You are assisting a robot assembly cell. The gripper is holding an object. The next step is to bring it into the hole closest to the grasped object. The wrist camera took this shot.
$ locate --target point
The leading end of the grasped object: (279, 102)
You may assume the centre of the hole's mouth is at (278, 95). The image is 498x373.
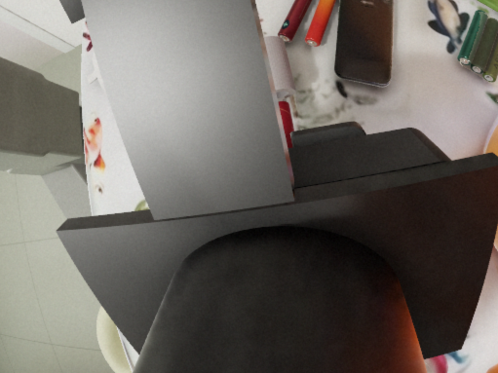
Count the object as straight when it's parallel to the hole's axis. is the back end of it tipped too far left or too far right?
left

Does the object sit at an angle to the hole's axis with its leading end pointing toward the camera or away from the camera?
away

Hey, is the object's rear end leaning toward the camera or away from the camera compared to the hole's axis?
toward
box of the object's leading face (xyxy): [270, 98, 288, 106]
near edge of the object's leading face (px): (278, 99)
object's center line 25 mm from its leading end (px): (287, 146)
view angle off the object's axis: 67°
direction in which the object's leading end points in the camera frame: [-0.15, -0.96, 0.24]
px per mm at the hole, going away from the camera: 0.5
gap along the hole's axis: 4.6 mm
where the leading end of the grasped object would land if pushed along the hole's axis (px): (278, 95)
